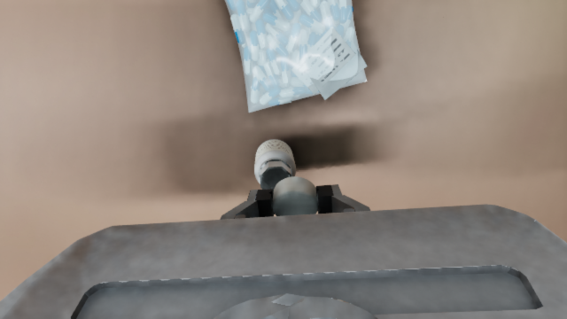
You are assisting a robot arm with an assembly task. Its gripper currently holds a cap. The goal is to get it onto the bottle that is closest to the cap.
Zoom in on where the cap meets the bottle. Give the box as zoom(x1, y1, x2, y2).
zoom(220, 150, 340, 270)
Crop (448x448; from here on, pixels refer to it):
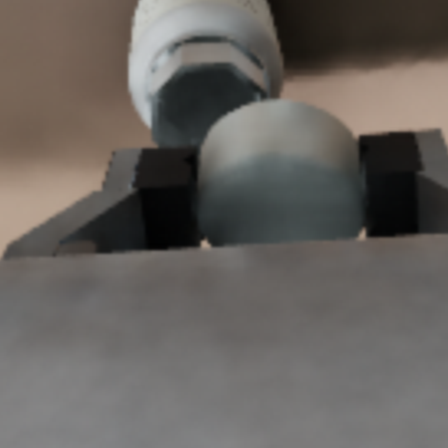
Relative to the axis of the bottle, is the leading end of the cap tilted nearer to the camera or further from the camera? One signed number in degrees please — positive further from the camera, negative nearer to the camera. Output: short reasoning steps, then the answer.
Leading end at [280, 161]
10 mm back along its center line: [280, 200]
If it were straight, that would be at [286, 189]
The difference has a component of 11.6 px further from the camera
At about 4.99 px/mm, that's 11.6 / 4.99 = 2.3 mm
Its tail end leans asin(2.3 / 10) = 13° that way, so its leading end points nearer to the camera
So: -13
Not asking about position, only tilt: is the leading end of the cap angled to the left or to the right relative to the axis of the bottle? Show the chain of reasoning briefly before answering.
Leading end at [280, 161]
10 mm back along its center line: [280, 200]
If it were straight, that would be at [286, 189]
The difference has a component of 7.6 px to the left
At about 5.73 px/mm, that's 7.6 / 5.73 = 1.3 mm
Its tail end leans asin(1.3 / 10) = 7° that way, so its leading end points to the right
So: right
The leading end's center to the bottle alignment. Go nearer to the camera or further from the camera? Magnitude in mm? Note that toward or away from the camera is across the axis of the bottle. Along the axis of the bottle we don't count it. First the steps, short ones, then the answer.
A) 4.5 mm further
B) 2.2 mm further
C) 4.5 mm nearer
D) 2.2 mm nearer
Leading end at [280, 161], bottle at [209, 117]
Gap along the axis ≈ 13.1 mm
Pushed straight on, it lands at [274, 129]
Its miss has a component of 20.9 px further from the camera
Scale that way ≈ 4.6 px/mm
Offset = 20.9 / 4.6 = 4.5 mm
So: C
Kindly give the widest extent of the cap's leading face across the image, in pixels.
161 px
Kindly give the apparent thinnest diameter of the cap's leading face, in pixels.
119 px
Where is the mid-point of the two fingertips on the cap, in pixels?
[279, 170]
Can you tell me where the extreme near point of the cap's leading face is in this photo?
[270, 99]
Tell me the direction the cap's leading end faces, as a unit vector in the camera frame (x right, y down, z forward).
[0.05, -0.58, 0.81]
